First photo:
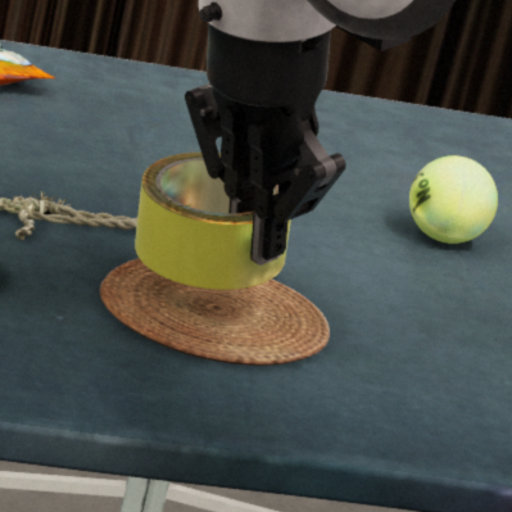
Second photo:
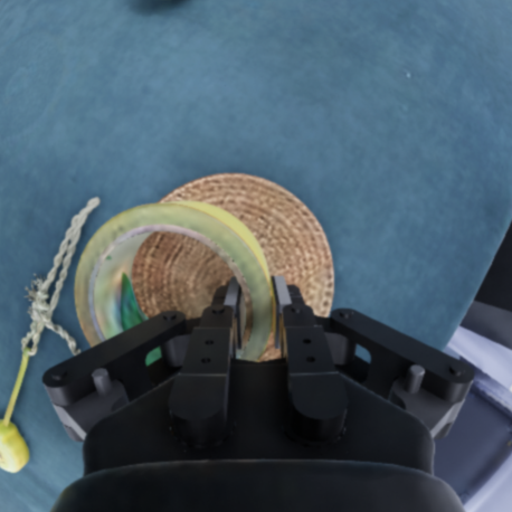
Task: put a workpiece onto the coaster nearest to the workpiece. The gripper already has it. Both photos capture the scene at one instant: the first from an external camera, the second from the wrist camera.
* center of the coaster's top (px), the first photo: [215, 305]
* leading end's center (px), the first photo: [209, 252]
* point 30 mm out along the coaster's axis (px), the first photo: [224, 264]
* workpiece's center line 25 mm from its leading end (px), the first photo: [213, 219]
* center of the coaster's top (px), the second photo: [225, 282]
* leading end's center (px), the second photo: [187, 283]
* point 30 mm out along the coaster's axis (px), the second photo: [219, 289]
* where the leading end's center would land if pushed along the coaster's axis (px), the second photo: [198, 277]
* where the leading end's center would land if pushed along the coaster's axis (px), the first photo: [200, 292]
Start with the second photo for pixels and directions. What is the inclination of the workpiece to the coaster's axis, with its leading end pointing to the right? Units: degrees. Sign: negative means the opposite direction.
-1
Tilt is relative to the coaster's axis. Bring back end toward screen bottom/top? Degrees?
Toward screen top, 8°
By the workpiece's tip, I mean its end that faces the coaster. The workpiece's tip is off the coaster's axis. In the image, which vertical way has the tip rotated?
Up
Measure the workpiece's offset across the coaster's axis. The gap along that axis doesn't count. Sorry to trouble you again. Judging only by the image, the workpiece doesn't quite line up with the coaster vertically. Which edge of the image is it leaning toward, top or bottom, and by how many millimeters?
Top, 3.6 mm
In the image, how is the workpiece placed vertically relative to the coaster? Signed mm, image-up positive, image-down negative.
+3.6 mm
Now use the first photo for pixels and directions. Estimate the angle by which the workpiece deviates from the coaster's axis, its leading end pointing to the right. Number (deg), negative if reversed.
5
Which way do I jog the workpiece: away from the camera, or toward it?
toward
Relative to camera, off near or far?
Far
